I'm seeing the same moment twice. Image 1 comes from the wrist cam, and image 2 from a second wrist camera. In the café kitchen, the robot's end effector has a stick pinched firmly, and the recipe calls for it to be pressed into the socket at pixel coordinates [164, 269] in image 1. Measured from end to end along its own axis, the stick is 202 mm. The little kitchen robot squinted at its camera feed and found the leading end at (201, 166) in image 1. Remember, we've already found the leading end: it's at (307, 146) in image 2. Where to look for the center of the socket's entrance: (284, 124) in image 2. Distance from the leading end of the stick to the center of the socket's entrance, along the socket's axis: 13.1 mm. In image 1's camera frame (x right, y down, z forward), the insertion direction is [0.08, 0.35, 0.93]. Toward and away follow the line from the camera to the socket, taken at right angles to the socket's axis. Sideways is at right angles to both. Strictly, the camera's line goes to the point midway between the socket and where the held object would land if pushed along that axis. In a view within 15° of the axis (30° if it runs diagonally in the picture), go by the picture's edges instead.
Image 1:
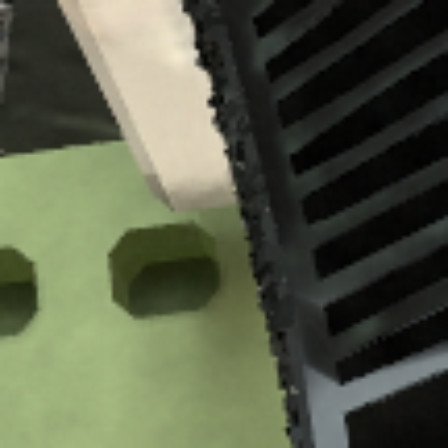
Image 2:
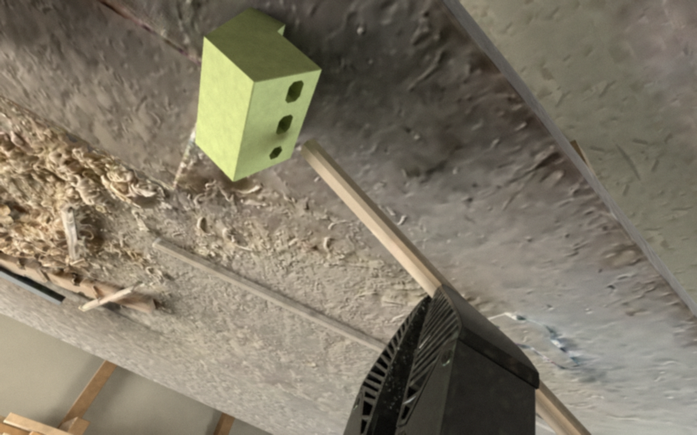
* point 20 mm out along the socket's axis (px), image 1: (137, 218)
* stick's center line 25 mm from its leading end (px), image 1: (179, 107)
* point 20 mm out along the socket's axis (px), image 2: (311, 150)
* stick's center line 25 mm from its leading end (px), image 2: (338, 180)
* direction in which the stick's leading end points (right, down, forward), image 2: [-0.65, -0.72, 0.24]
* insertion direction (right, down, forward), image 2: [-0.71, -0.68, 0.21]
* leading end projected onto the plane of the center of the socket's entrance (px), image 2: (290, 131)
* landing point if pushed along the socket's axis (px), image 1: (215, 202)

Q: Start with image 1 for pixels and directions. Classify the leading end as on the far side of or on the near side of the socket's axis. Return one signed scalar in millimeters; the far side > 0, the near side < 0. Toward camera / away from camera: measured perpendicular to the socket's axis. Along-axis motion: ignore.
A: +4.3

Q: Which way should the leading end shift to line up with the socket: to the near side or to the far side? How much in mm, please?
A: 4.3 mm to the near side

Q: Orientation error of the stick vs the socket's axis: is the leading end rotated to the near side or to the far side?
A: far side

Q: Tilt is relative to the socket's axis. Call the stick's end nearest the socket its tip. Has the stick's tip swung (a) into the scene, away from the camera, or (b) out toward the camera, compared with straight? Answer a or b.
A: a
